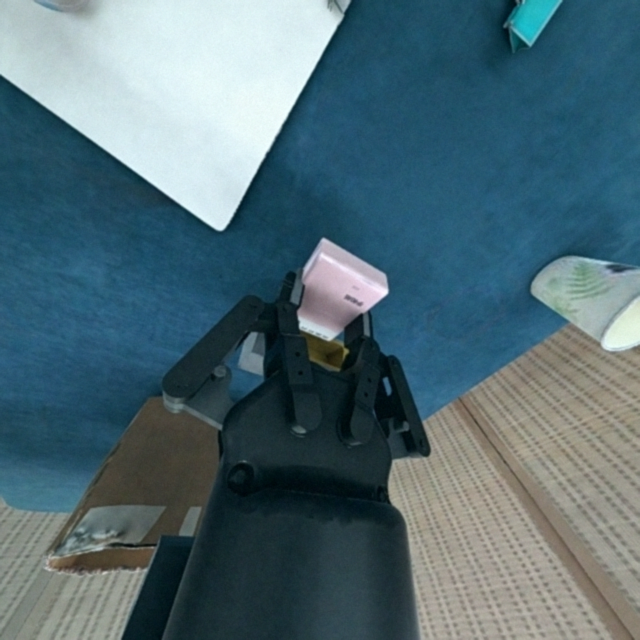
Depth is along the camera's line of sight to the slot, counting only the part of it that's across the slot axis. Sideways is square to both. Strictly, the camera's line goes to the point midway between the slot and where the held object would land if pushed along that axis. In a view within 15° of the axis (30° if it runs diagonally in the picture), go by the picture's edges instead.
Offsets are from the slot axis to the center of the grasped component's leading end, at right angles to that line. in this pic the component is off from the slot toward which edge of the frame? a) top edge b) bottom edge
a
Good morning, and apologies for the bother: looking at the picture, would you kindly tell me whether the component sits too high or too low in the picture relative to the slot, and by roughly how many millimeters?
Too high, by 24.7 mm
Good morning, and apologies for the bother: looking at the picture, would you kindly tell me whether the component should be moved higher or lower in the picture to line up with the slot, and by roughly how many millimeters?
Lower, by 24.7 mm
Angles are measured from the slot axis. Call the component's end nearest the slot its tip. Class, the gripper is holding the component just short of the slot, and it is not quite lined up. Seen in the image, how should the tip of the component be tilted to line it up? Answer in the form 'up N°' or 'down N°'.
up 5.9°
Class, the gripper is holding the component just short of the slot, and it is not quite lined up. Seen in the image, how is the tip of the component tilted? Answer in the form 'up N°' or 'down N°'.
down 5.9°
